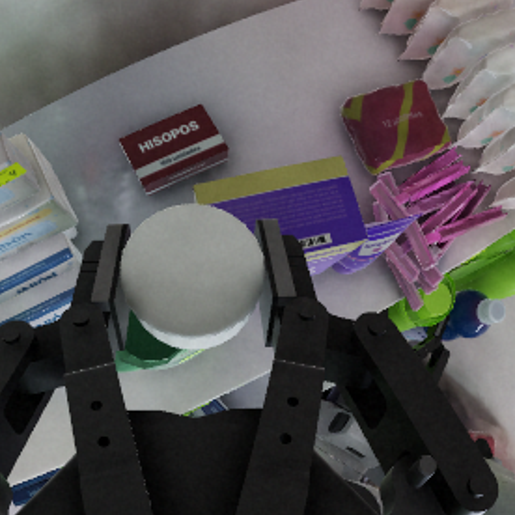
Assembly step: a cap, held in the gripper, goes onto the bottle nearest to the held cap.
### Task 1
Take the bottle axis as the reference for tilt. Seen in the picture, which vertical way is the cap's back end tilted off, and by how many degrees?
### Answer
Up, 5°
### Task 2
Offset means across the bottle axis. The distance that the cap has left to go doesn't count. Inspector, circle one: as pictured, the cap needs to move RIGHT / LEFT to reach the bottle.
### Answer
Left
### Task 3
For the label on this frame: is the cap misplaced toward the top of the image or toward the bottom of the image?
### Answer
Top
